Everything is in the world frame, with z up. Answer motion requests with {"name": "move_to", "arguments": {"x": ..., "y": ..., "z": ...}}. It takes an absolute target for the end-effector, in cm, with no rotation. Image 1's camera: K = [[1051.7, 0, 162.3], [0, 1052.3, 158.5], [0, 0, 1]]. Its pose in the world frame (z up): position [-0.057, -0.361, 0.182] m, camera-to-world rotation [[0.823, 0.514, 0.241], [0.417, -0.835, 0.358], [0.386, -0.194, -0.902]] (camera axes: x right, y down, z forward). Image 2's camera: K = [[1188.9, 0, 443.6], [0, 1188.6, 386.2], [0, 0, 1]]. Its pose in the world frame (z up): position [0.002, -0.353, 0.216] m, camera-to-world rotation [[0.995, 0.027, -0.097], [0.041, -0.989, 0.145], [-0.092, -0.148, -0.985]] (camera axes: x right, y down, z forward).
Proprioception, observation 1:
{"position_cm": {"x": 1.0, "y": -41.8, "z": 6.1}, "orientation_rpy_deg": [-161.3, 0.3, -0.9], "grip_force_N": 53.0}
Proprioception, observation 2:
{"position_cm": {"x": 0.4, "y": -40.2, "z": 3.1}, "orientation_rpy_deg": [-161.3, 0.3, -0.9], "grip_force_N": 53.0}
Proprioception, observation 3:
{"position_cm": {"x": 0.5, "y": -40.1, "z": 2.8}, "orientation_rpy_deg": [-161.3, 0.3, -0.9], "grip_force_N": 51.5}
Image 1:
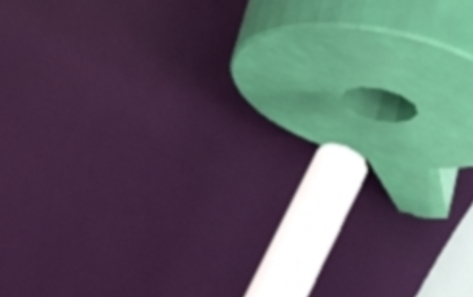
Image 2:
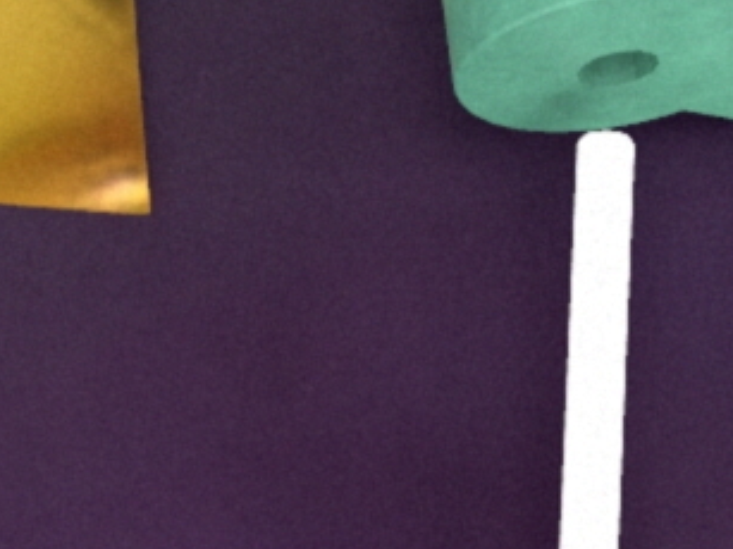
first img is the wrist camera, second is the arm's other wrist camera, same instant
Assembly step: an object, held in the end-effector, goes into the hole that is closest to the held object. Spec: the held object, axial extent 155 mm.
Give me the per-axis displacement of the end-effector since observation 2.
{"x": 0.1, "y": 0.1, "z": -0.3}
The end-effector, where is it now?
{"x": 0.5, "y": -40.1, "z": 2.8}
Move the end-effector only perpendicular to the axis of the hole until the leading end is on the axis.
{"name": "move_to", "arguments": {"x": 0.8, "y": -40.1, "z": 2.9}}
